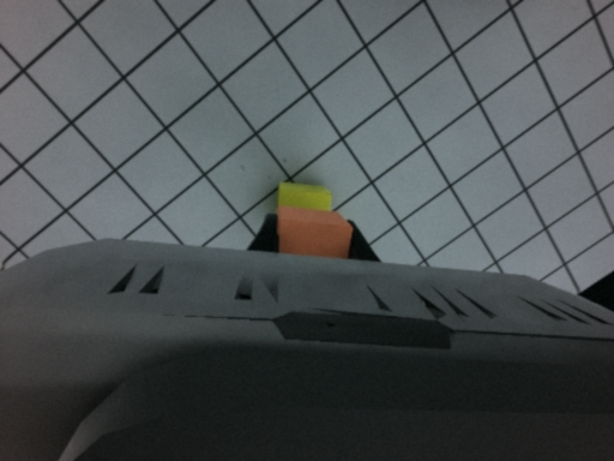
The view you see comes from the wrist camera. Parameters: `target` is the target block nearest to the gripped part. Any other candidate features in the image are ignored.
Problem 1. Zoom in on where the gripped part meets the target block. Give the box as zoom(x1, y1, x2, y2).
zoom(240, 150, 380, 290)
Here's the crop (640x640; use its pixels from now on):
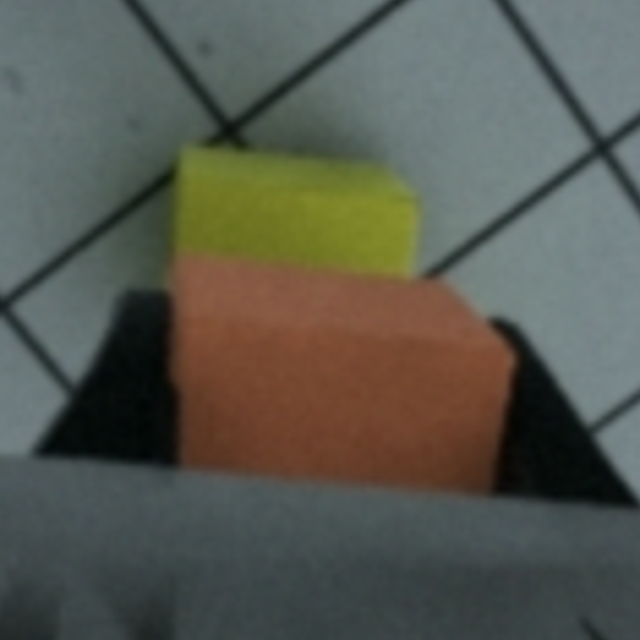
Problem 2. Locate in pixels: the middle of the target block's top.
(287, 308)
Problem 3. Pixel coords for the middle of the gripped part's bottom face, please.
(296, 396)
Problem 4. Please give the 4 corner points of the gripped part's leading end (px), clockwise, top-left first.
(172, 249), (452, 279), (411, 533), (143, 511)
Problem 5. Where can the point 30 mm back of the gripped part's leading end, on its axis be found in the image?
(324, 478)
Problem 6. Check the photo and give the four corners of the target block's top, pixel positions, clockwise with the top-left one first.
(176, 173), (423, 197), (392, 434), (155, 415)
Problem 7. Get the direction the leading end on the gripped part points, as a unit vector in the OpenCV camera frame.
[-0.11, -0.27, 0.96]
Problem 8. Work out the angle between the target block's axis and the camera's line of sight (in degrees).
14°
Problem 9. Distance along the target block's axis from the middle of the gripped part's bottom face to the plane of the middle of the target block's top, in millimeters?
Can't tell exactly from nearly end-on: roughly 10 to 32 mm. A look from the side would help.
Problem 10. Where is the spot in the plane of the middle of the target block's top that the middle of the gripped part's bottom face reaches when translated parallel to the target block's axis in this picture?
(283, 344)
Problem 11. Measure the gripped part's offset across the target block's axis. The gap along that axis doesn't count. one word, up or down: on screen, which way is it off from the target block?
down
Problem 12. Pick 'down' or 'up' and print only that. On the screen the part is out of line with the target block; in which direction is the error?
down
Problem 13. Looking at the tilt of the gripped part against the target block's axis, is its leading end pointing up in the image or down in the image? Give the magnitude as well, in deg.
0°
